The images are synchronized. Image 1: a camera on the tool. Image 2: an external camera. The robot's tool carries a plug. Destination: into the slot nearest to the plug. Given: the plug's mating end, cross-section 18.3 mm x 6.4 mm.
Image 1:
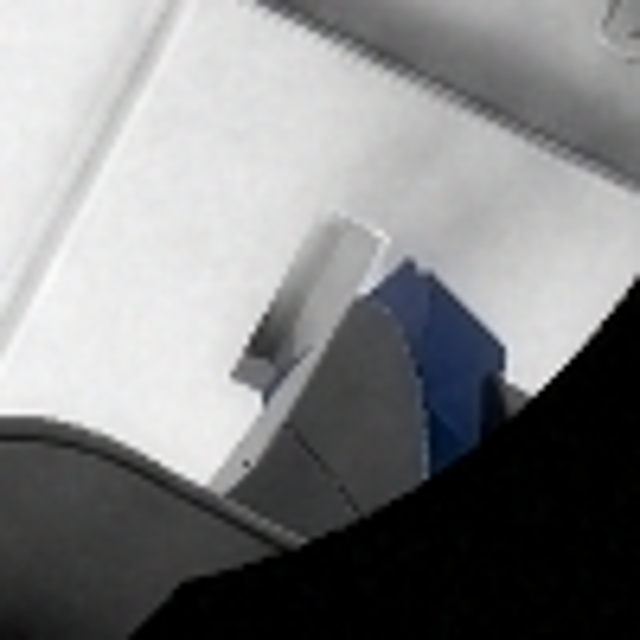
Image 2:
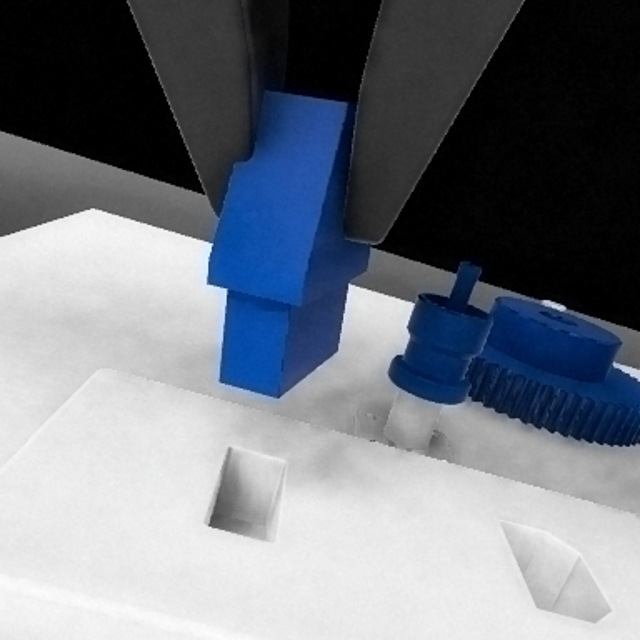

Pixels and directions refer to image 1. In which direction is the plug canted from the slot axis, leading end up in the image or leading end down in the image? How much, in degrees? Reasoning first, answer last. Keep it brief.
Leading end at [358, 347]
10 mm back along its center line: [374, 391]
If it were straight, that would be at [390, 394]
The difference has a component of 4.6 px up in the image
At about 10.63 px/mm, that's 4.6 / 10.63 = 0.4 mm
Its back end leans asin(0.4 / 10) = 2° that way, so its leading end points down in the image
=> Down, 2 degrees
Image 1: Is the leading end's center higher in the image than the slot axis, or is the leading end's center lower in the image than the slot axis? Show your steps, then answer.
Leading end at [358, 347], slot at [309, 308]
Gap along the axis ≈ 14.5 mm
Pushed straight in, it lands at [318, 289]
Its miss has a component of 18.2 px up in the image
Scale that way ≈ 9.45 px/mm
Offset = 18.2 / 9.45 = 1.9 mm
=> Higher
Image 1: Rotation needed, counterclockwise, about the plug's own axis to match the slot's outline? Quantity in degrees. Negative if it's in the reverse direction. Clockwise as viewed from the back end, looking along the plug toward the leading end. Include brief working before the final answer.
Across its leading end, its midline runs from [283, 414] to [433, 279]
Matched to the slot, that would run from [309, 431] to [408, 261]
So it's rolled about 18° clockwise
=> +18
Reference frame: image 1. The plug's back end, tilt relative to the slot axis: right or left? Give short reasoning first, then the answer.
Leading end at [358, 347]
10 mm back along its center line: [374, 391]
If it were straight, that would be at [390, 394]
The difference has a component of 15.3 px left
At about 11.56 px/mm, that's 15.3 / 11.56 = 1.3 mm
Its back end leans asin(1.3 / 10) = 7° that way, so its leading end points right
=> Left
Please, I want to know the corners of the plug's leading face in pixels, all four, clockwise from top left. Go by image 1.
[259, 391], [409, 255], [457, 303], [307, 436]
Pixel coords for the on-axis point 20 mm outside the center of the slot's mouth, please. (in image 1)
[364, 394]
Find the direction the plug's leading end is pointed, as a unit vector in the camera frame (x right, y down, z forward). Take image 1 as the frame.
[-0.14, -0.12, 0.98]
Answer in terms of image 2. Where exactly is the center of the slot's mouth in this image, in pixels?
[250, 488]
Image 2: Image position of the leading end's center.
[283, 365]
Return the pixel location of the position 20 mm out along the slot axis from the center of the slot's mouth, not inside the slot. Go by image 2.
[297, 322]
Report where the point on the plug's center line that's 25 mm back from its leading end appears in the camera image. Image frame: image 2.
[317, 112]
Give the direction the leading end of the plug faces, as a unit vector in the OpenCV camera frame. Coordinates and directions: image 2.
[-0.14, 0.89, 0.43]
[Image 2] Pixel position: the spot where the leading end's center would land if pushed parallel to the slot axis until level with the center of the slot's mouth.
[251, 479]
